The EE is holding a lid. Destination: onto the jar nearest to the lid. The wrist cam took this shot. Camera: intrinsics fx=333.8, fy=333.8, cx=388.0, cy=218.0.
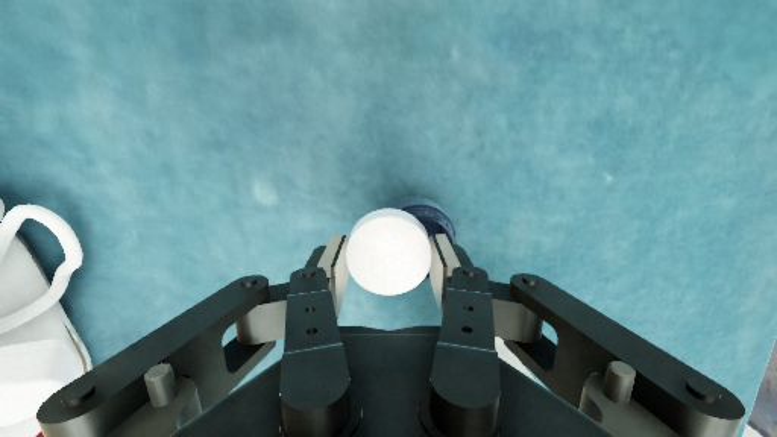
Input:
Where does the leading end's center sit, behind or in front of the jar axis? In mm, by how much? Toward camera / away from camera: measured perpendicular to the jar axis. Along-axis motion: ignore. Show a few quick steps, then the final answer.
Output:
Leading end at [388, 247], jar at [421, 250]
Gap along the axis ≈ 2.2 mm
Pushed straight on, it lands at [388, 245]
Its miss has a component of 14.2 px toward the viewer
Scale that way ≈ 1.83 px/mm
Offset = 14.2 / 1.83 = 7.8 mm
Answer: 7.8 mm in front
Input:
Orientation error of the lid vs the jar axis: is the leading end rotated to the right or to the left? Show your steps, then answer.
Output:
Leading end at [388, 247]
10 mm back along its center line: [388, 255]
If it were straight, that would be at [390, 255]
The difference has a component of 1.6 px to the left
At about 2.15 px/mm, that's 1.6 / 2.15 = 0.7 mm
Its back end leans asin(0.7 / 10) = 4° that way, so its leading end points to the right
Answer: Right
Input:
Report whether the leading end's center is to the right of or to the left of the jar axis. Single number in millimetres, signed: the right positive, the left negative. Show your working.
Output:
Leading end at [388, 247], jar at [421, 250]
Gap along the axis ≈ 2.2 mm
Pushed straight on, it lands at [388, 245]
Its miss has a component of 30.2 px to the left
Scale that way ≈ 1.99 px/mm
Offset = 30.2 / 1.99 = 15.2 mm
Answer: -15.2
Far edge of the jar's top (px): [430, 280]
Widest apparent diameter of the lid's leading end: 81 px
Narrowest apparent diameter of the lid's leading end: 74 px
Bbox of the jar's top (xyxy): [386, 216, 456, 281]
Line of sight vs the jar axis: 25°
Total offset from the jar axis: 17.0 mm
